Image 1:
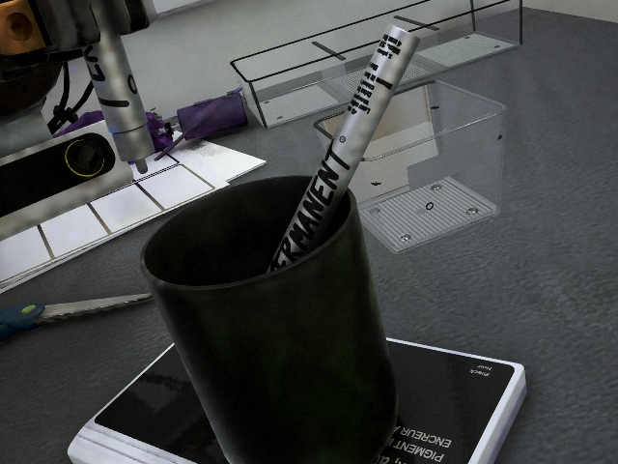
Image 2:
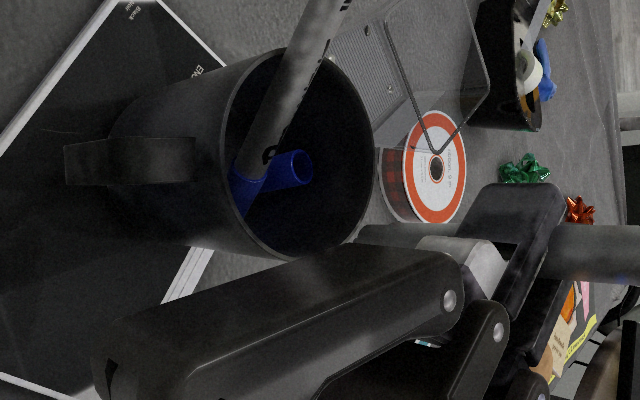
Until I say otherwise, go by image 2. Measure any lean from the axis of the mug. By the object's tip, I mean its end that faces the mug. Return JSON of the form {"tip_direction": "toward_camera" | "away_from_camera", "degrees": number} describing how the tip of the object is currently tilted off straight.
{"tip_direction": "away_from_camera", "degrees": 4}
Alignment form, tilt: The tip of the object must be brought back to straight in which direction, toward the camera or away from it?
The tip must be brought back 4° toward the camera.
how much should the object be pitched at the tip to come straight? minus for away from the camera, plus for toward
+4°
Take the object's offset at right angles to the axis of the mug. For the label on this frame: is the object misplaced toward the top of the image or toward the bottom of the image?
Bottom
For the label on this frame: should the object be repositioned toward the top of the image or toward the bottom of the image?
Top
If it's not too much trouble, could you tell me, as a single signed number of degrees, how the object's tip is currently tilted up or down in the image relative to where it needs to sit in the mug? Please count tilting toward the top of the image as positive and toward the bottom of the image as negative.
-2°
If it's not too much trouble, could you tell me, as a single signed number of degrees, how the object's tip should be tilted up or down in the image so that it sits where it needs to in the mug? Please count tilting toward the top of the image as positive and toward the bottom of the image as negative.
+2°
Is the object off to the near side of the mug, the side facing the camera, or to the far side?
near
